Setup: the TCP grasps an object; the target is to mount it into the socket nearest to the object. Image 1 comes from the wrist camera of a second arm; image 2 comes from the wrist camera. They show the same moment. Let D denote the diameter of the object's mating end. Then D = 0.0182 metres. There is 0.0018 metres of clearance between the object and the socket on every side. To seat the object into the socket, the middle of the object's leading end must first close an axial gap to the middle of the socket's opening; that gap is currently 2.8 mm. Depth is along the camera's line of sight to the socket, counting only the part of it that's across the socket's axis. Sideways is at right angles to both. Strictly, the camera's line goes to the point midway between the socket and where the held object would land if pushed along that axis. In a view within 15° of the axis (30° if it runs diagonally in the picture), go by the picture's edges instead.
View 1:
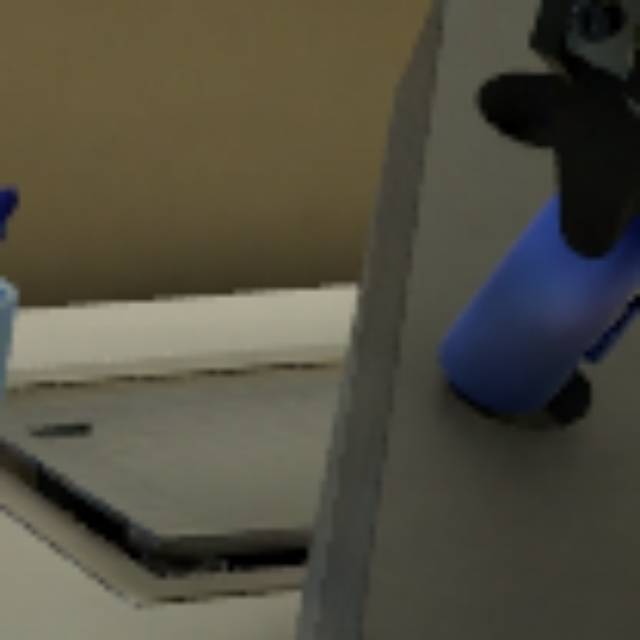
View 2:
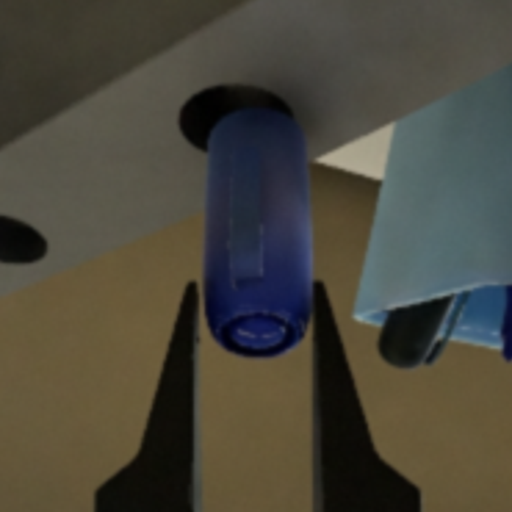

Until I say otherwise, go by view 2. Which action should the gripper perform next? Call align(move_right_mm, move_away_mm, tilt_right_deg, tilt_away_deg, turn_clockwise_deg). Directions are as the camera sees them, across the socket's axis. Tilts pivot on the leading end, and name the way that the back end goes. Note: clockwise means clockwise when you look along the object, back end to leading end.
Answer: align(-4.0, -2.0, 0, 10, 0)
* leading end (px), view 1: (496, 368)
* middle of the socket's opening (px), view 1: (518, 381)
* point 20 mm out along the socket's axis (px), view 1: (566, 286)
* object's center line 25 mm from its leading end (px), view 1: (576, 267)
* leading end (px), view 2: (257, 143)
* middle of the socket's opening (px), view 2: (236, 123)
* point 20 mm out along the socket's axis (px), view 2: (233, 212)
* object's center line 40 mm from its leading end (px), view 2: (257, 315)
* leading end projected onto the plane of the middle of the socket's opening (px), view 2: (257, 131)
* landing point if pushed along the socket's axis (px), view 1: (489, 381)
